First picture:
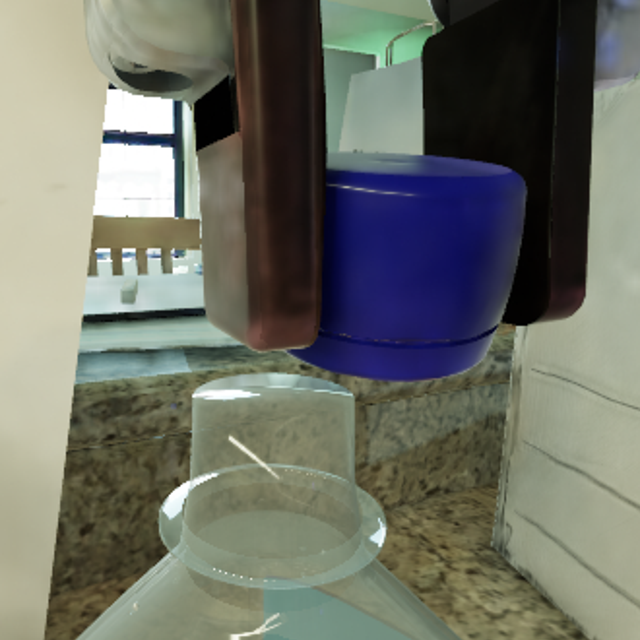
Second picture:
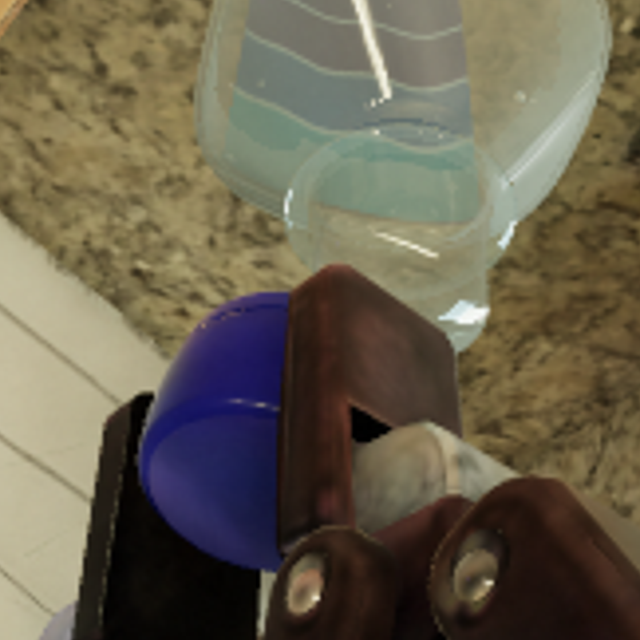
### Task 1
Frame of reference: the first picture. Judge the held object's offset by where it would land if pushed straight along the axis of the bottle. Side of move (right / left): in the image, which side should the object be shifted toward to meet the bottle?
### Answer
Left
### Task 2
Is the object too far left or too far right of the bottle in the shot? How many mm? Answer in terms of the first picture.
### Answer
Right, 13.0 mm
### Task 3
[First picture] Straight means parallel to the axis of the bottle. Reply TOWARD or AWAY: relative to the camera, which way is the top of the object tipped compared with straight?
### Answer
TOWARD
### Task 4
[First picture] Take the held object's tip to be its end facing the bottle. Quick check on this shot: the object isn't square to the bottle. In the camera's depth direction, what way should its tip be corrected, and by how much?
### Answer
Toward the camera, 11°
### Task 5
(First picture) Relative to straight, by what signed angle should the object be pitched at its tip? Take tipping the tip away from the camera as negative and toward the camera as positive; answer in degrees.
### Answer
+11°
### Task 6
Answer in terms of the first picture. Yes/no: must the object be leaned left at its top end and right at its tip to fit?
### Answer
yes
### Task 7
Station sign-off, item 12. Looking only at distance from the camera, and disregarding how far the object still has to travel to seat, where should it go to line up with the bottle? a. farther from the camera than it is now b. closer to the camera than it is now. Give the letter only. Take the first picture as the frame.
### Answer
a
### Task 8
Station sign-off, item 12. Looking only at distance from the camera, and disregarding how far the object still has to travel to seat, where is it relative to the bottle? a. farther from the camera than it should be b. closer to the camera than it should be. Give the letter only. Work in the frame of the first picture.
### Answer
b
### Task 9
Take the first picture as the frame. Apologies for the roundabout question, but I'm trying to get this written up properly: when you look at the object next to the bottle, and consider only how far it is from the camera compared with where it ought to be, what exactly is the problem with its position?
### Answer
It's too close to the camera
